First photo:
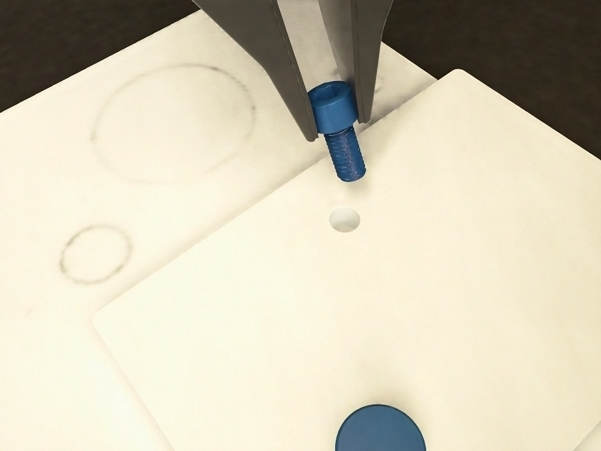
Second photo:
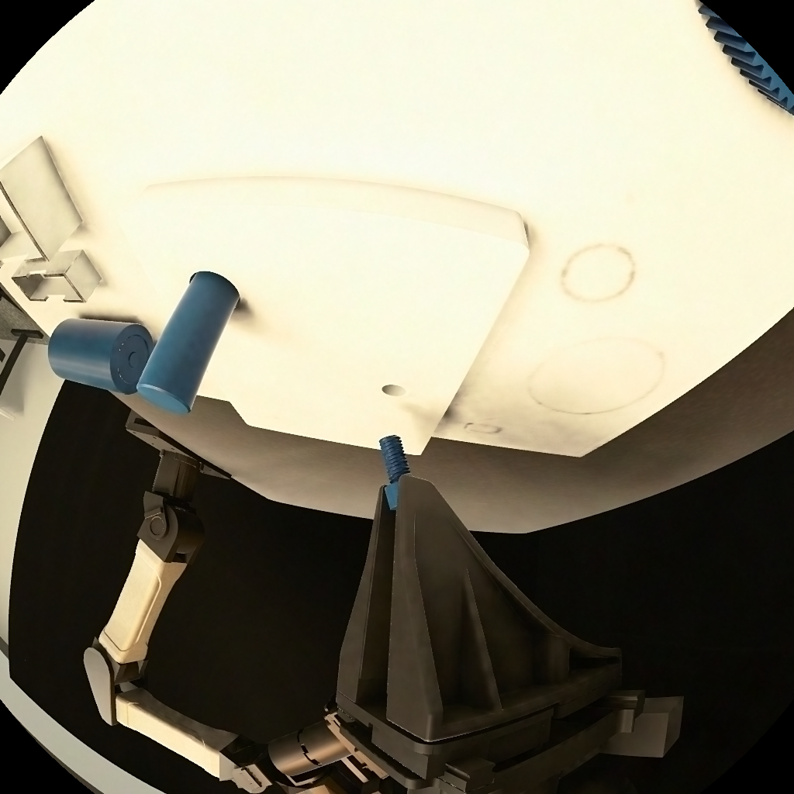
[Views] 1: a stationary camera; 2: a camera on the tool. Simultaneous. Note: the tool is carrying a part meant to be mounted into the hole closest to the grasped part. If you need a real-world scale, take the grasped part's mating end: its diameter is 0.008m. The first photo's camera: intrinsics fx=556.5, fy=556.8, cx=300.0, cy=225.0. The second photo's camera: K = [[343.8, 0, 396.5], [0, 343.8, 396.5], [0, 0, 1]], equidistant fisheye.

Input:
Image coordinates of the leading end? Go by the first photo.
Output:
(351, 173)
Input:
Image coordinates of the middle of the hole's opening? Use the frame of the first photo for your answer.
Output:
(344, 219)
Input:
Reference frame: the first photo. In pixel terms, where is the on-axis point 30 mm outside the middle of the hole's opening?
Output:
(346, 153)
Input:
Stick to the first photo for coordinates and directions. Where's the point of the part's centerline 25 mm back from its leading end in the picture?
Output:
(326, 93)
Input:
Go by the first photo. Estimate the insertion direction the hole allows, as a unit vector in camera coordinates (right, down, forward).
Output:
[0.05, 0.55, 0.83]
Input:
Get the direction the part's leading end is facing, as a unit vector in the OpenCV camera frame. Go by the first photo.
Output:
[0.31, 0.74, 0.60]
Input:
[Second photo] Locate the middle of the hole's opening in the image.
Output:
(393, 391)
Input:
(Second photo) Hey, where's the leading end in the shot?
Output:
(389, 439)
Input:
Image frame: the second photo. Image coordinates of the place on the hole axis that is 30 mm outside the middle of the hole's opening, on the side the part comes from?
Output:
(382, 467)
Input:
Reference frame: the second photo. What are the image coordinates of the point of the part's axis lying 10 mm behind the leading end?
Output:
(396, 464)
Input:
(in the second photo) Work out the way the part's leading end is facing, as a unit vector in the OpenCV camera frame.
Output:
[-0.26, -0.87, 0.42]
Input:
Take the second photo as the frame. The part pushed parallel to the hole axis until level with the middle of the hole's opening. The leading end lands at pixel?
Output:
(396, 395)
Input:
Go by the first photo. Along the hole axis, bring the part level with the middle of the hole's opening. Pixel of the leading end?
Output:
(350, 210)
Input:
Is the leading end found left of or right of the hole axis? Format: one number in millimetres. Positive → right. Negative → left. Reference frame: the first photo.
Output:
2
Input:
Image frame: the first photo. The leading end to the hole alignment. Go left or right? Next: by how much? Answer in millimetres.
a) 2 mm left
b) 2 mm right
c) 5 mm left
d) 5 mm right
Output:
a
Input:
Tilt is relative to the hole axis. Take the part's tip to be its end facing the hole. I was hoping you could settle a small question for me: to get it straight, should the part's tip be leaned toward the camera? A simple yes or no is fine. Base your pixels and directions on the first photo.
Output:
No
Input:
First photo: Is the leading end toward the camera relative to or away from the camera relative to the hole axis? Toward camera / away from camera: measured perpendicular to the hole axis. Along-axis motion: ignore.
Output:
away
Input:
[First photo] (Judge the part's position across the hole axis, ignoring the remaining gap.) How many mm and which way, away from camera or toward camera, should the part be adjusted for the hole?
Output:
3 mm toward the camera.
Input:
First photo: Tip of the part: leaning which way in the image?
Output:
Right
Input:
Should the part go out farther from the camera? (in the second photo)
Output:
No
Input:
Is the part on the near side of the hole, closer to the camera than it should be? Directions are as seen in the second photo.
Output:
No
